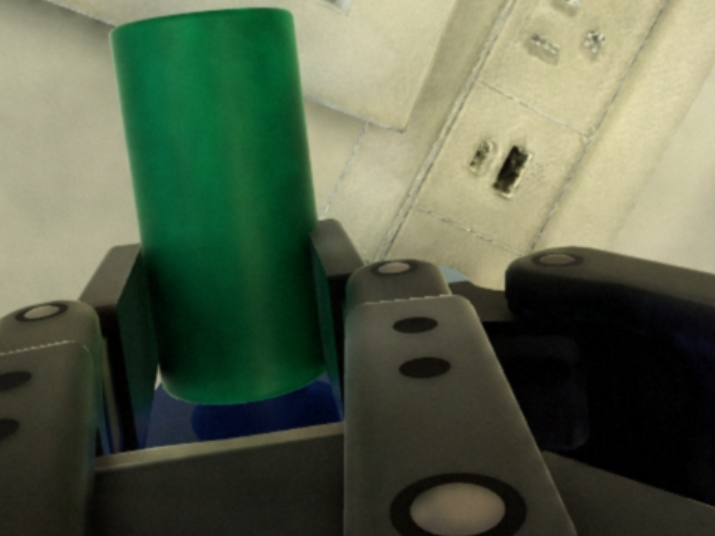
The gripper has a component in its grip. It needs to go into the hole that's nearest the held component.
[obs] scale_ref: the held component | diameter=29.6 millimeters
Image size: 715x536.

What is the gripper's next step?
Tilt the component's rear end 7.2° to the right and 6.1° nearer to the camera, pivoting on its leading end. Move the component 5.0 mm to the right and 5.6 mm further from the camera. Then guide it straight in.
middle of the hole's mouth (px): x=278, y=414
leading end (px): x=249, y=372
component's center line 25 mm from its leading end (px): x=229, y=230
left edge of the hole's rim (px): x=191, y=417
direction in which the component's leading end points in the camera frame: [0.12, 0.98, 0.14]
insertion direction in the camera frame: [-0.02, 0.97, 0.24]
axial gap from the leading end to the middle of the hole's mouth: 11.2 mm
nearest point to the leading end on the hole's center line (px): x=278, y=357
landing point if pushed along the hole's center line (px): x=249, y=431
